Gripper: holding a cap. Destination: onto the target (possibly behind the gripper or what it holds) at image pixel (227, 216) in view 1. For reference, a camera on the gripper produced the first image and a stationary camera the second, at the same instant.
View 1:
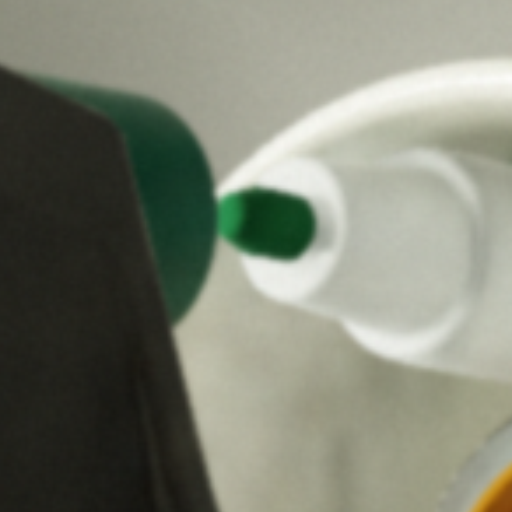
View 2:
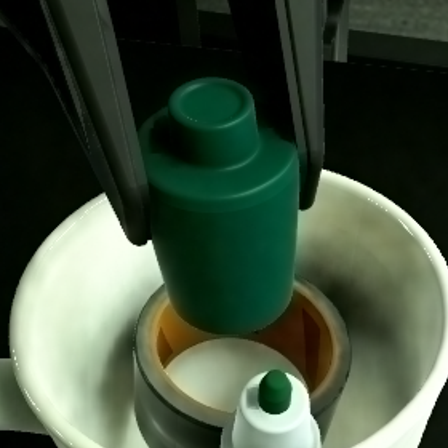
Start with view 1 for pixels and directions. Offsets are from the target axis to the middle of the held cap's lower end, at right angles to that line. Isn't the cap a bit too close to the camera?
Yes

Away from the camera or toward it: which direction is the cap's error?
Toward the camera.

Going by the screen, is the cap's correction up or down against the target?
The correction is up on the screen.
